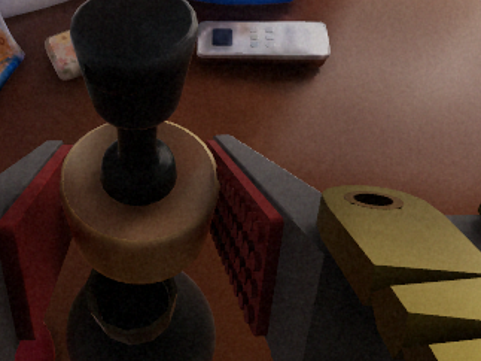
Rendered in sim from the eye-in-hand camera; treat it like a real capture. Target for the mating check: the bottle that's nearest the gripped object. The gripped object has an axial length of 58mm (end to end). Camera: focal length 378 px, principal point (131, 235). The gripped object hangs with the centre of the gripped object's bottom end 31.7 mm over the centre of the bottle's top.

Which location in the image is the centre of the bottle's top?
(130, 288)
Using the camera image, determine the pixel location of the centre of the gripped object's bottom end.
(140, 223)
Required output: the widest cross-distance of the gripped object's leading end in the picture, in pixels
134
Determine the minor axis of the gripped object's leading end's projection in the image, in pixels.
115
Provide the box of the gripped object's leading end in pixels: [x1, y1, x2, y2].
[73, 170, 207, 286]
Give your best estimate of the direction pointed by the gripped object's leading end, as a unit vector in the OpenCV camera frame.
[0.04, 0.48, 0.87]
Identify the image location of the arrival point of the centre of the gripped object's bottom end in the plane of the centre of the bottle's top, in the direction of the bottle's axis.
(144, 265)
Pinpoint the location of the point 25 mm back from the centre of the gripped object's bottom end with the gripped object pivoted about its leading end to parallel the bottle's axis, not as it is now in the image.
(134, 169)
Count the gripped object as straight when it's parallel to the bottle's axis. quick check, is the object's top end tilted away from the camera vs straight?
yes
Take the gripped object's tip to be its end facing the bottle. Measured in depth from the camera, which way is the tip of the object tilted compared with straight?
Toward the camera
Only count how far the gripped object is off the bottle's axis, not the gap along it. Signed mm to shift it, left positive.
5.9 mm
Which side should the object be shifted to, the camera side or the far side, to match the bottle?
The camera side, 7.4 mm.
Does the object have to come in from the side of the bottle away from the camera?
Yes
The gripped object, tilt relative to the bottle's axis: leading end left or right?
Left
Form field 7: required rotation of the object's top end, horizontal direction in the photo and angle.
Left, 2°
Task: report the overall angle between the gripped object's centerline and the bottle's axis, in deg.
3
